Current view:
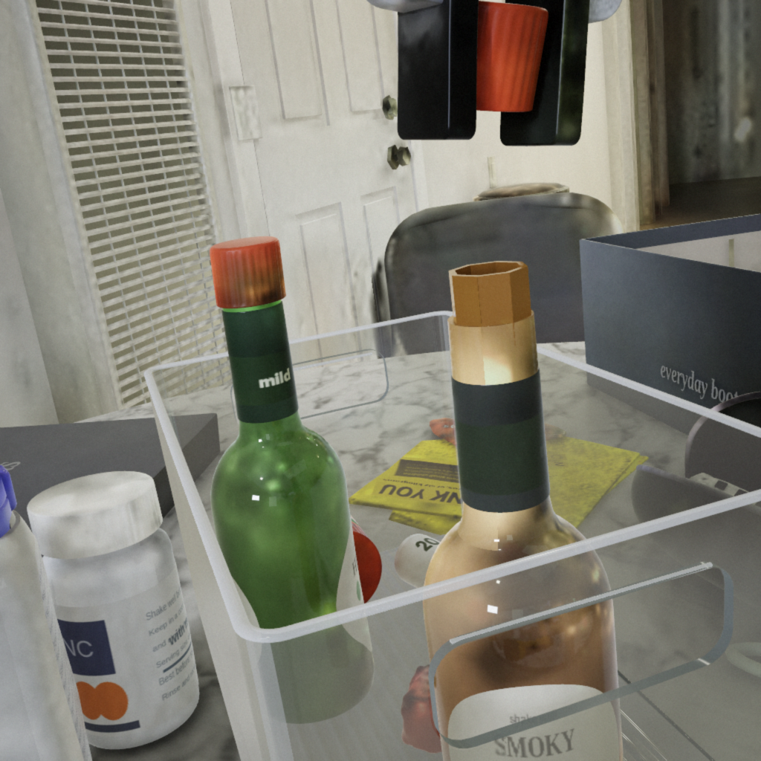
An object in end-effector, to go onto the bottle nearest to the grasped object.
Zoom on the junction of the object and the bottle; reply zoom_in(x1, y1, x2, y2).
zoom_in(240, 0, 680, 440)
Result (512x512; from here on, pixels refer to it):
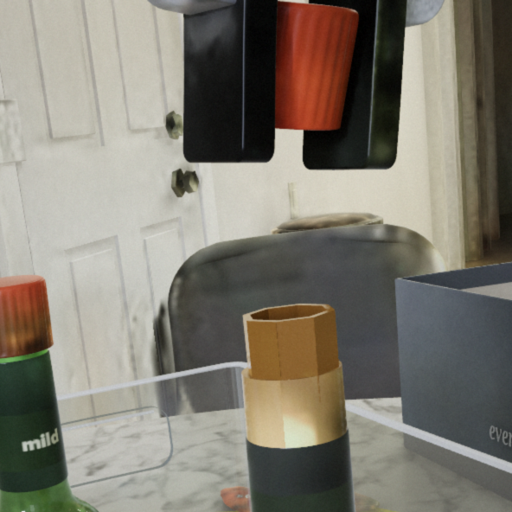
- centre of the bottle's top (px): [288, 312]
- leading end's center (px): [279, 124]
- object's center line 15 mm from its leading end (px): [287, 40]
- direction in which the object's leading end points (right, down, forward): [-0.06, 0.93, 0.37]
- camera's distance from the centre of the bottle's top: 20.8 cm
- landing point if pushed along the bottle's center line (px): [294, 309]
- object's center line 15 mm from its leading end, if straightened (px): [272, 41]

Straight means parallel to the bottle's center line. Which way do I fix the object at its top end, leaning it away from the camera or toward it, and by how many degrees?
Away from the camera, 4°

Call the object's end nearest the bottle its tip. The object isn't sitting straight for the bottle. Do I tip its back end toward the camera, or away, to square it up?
Away

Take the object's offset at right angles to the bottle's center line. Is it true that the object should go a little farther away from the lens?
No

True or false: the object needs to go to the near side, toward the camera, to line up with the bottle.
True

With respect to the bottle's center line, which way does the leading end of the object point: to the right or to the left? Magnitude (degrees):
11° left

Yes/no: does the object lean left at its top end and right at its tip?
no
